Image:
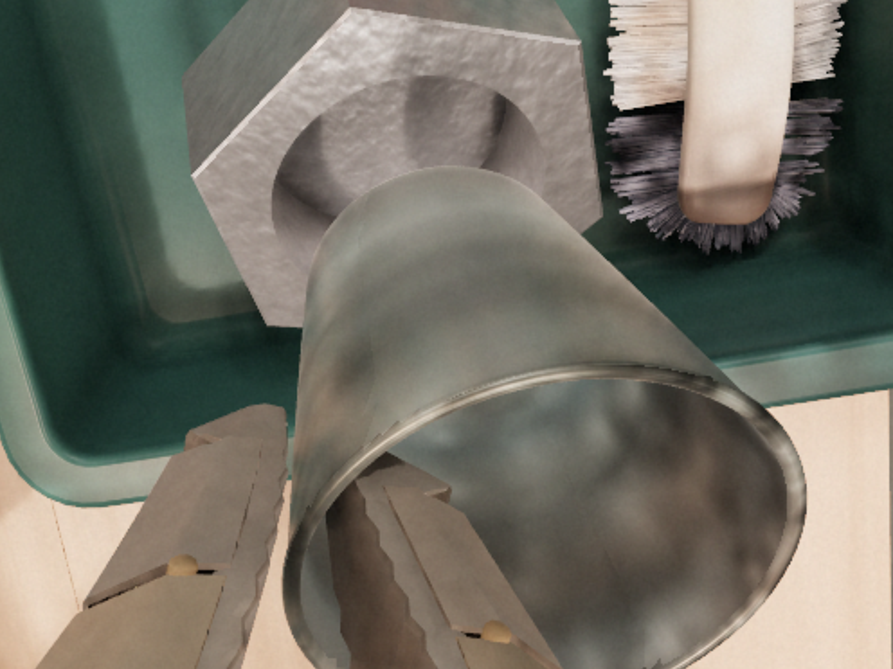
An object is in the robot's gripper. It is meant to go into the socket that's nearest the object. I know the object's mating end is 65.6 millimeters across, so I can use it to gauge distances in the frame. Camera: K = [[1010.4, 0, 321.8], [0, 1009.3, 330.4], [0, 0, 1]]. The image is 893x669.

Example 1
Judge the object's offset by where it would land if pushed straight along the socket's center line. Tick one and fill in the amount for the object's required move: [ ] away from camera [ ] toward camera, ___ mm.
Away from camera, 3.1 mm

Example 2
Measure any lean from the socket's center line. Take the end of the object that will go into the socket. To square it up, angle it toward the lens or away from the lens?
Toward the lens

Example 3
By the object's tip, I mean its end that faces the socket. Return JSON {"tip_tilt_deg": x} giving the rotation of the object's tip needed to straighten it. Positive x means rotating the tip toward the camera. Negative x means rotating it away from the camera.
{"tip_tilt_deg": 8.8}
